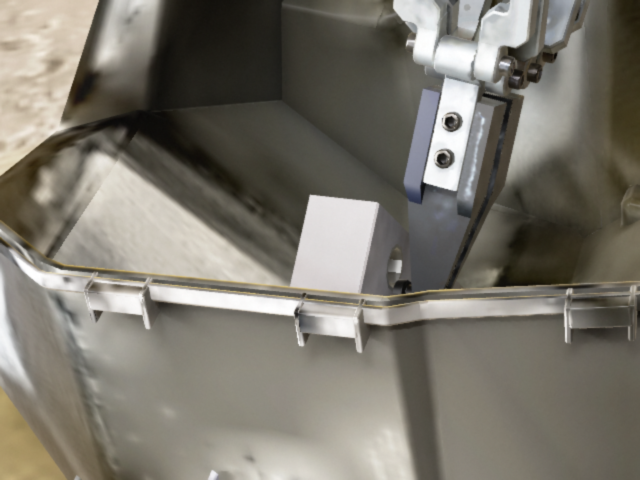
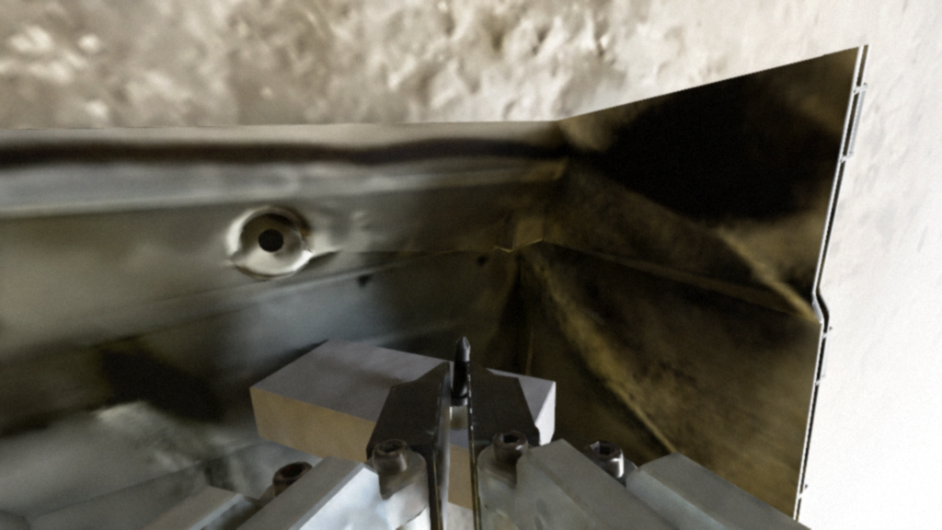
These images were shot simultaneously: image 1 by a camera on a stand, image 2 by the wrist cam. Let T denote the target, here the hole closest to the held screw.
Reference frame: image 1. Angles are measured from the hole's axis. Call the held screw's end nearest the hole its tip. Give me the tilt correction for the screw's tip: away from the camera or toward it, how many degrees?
Toward the camera, 6°
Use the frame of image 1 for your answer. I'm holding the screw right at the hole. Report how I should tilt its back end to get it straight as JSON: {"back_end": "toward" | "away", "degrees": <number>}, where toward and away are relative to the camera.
{"back_end": "away", "degrees": 6}
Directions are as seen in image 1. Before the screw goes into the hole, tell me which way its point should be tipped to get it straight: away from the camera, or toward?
Toward
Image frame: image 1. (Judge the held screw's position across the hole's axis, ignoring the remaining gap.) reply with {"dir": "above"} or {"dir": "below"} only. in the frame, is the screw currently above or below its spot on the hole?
{"dir": "below"}
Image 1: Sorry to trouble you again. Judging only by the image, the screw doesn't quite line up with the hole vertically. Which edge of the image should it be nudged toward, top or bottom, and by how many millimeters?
Top, 6 mm
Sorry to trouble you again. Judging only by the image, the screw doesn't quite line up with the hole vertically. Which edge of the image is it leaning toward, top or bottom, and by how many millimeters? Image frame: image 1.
Bottom, 6 mm
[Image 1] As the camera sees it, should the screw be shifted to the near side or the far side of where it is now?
the near side
